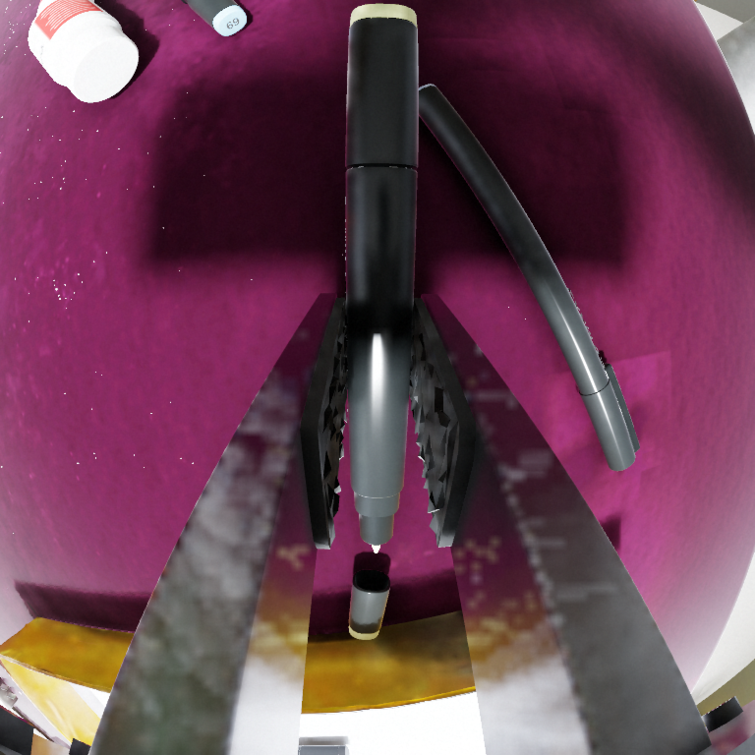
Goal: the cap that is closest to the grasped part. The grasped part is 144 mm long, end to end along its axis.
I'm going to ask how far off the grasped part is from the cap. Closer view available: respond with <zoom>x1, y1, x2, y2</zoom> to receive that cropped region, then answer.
<zoom>250, 480, 440, 670</zoom>
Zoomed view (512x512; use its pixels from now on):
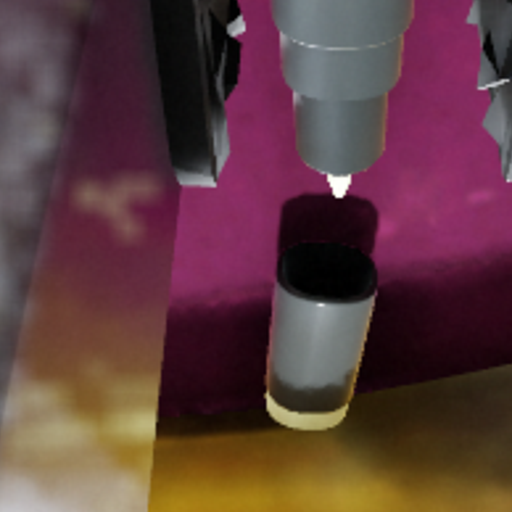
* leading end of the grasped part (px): (339, 194)
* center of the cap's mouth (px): (327, 269)
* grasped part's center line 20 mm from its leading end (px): (340, 73)
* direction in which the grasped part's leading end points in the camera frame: [-0.01, 0.92, 0.39]
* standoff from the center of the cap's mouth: 17.4 mm
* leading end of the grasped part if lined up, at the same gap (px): (344, 164)
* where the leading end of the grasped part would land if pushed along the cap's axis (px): (322, 300)
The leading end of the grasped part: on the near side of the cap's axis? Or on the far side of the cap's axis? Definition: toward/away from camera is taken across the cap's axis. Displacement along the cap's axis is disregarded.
near side
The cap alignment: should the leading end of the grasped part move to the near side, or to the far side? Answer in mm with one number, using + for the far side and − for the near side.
6.8
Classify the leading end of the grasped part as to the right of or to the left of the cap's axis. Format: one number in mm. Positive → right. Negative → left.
-0.1
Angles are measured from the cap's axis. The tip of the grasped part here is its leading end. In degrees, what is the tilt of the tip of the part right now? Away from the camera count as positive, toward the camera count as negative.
+15°
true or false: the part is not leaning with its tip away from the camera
false
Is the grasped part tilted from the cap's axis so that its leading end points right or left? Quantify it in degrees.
5 deg right
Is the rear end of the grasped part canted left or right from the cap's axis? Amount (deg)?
5 deg left
